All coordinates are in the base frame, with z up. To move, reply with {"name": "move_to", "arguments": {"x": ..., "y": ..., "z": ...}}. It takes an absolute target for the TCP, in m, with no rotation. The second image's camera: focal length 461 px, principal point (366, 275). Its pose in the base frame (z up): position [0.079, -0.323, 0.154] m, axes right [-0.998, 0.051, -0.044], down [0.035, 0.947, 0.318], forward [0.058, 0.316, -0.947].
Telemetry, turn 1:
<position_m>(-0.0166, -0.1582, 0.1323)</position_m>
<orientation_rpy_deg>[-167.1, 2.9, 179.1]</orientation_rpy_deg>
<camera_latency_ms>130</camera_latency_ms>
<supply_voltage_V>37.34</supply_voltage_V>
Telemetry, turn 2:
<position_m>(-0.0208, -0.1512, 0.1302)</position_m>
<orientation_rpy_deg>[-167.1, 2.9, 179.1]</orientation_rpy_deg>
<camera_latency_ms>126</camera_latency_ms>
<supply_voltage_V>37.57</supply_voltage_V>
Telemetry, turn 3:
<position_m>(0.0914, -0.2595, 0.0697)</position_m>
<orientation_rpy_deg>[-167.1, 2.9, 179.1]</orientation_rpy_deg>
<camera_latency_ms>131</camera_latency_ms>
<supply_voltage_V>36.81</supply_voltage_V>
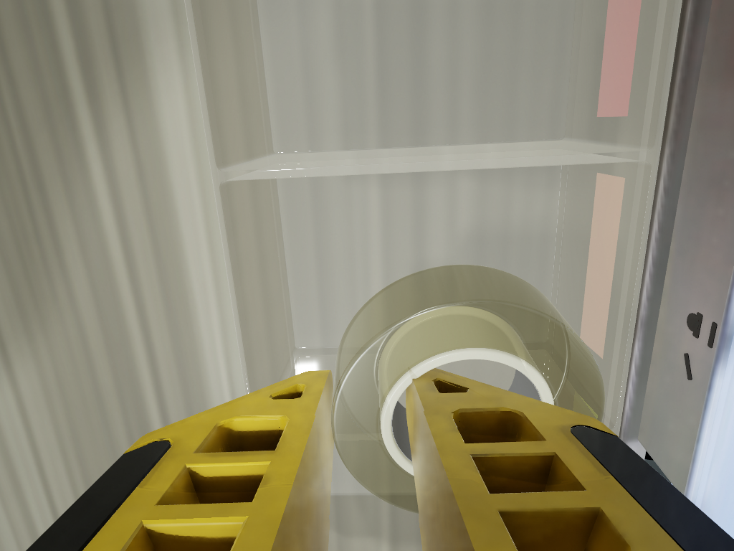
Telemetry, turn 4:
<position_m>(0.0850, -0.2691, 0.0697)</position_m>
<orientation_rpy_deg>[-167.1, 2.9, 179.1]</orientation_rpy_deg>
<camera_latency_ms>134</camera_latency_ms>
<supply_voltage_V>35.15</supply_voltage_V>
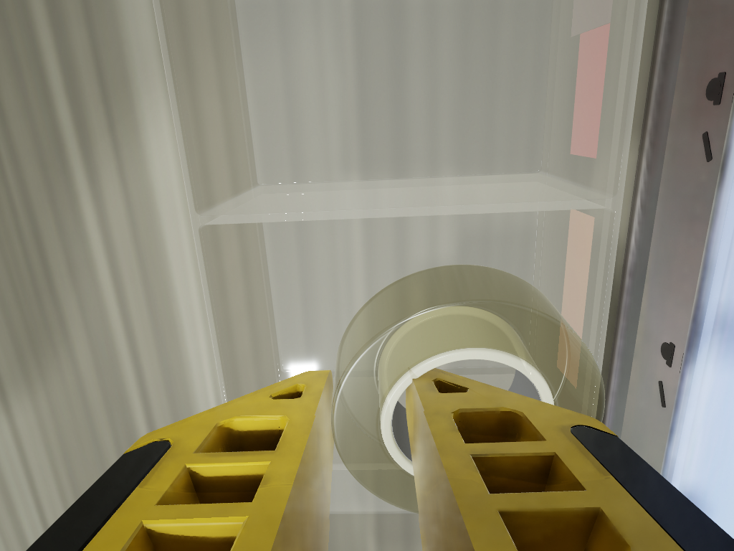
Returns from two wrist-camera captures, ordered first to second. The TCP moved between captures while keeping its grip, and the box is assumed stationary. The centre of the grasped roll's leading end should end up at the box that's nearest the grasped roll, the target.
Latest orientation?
[-167.1, 2.9, 179.1]
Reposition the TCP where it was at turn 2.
{"name": "move_to", "arguments": {"x": -0.0208, "y": -0.1512, "z": 0.1302}}
